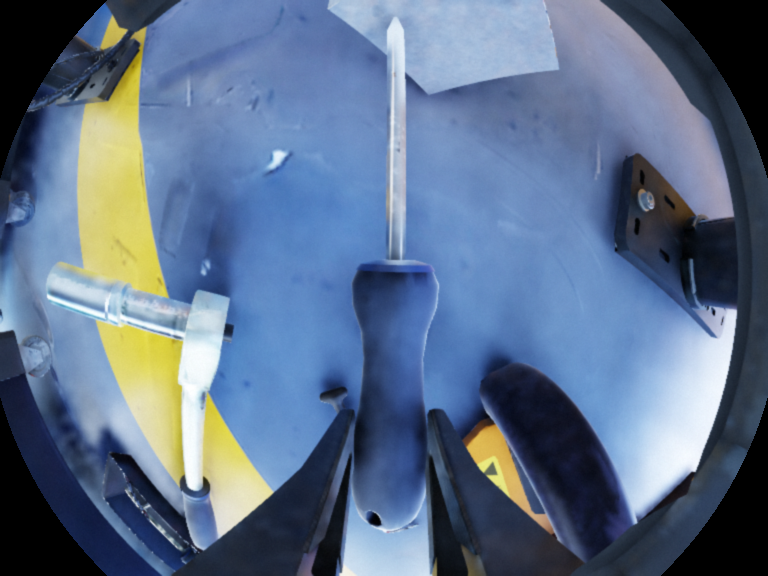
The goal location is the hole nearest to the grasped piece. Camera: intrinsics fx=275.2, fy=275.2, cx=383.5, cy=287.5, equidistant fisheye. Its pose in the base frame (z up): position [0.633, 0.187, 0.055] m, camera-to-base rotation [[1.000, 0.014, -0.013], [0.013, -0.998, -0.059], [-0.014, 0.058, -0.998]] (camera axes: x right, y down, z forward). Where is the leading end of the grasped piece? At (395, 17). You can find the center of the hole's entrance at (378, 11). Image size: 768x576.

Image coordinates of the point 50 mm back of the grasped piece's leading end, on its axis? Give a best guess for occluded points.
(395, 120)
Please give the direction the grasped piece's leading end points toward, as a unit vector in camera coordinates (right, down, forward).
[0.01, -0.99, -0.13]
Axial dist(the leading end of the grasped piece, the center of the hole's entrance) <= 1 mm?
yes
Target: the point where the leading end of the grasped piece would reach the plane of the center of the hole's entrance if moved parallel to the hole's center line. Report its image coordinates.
(395, 17)
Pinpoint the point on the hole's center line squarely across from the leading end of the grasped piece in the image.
(378, 11)
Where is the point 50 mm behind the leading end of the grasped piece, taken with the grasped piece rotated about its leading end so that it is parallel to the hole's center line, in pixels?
(396, 115)
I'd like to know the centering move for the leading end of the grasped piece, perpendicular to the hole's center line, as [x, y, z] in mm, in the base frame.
[-6.3, 0.0, 3.5]
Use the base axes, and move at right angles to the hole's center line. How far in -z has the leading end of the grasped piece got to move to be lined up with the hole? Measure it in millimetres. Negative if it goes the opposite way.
-3
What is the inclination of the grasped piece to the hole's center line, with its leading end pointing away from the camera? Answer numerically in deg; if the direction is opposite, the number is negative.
-4
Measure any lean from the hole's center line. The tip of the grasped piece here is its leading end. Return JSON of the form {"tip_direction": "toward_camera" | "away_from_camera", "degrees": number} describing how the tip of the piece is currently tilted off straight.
{"tip_direction": "toward_camera", "degrees": 4}
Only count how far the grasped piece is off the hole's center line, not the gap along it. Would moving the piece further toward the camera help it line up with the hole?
Yes
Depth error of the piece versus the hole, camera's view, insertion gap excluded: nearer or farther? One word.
farther
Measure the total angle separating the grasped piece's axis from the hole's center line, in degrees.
4°
